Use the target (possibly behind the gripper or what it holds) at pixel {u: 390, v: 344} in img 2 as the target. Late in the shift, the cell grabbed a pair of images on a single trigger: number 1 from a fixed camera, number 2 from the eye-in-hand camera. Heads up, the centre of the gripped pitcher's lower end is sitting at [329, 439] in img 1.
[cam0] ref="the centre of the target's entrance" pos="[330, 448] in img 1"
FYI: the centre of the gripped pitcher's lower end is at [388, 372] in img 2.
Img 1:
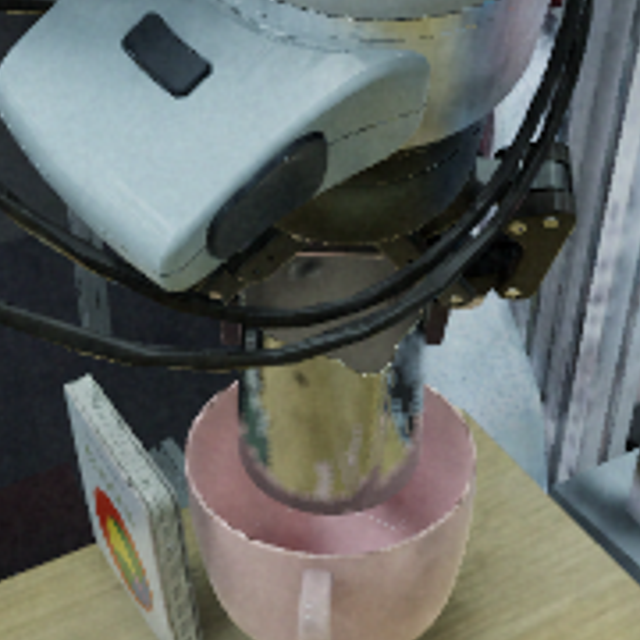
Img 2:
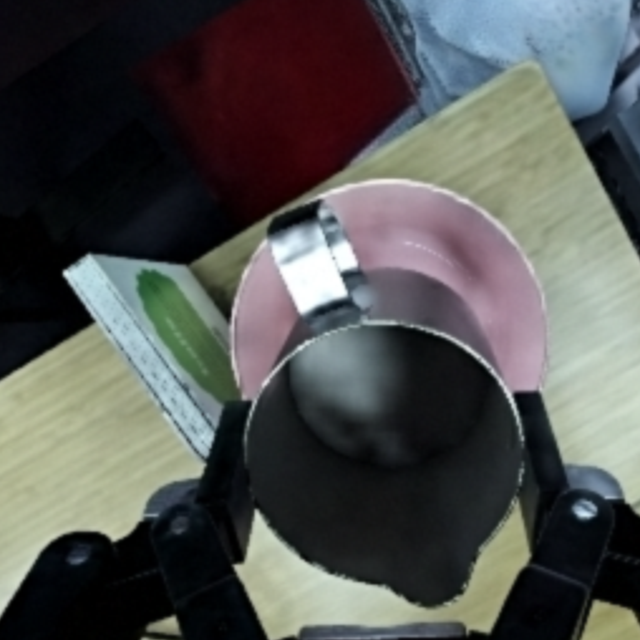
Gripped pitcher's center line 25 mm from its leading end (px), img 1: [330, 398]
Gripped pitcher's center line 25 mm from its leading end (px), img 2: [387, 391]
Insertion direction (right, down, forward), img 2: [0.01, -0.14, 0.99]
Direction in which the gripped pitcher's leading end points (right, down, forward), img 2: [-0.01, -0.28, 0.96]
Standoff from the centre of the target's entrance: 13.1 mm
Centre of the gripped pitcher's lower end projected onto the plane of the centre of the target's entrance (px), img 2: [389, 368]
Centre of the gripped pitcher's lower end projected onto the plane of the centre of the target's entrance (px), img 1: [330, 463]

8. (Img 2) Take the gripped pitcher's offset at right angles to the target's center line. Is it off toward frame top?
No

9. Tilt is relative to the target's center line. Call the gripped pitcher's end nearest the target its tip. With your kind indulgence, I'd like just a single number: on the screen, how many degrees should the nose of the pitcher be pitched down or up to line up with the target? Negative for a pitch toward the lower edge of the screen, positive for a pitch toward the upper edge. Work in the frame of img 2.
-8°

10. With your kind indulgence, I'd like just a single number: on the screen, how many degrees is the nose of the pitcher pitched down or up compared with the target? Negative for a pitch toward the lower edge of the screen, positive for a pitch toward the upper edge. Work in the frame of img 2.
+8°

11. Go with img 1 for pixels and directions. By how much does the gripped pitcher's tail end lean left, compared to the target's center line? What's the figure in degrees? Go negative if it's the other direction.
-1

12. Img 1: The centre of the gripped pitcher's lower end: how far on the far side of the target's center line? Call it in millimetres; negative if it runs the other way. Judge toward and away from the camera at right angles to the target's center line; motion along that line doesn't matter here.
-9.5

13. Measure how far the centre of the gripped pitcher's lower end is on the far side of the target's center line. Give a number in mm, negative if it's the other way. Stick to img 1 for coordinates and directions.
-9.5

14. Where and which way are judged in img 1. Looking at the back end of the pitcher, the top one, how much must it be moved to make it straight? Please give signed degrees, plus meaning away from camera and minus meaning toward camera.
+8°

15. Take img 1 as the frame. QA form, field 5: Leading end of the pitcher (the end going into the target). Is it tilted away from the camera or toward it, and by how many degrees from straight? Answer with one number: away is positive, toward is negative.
8°
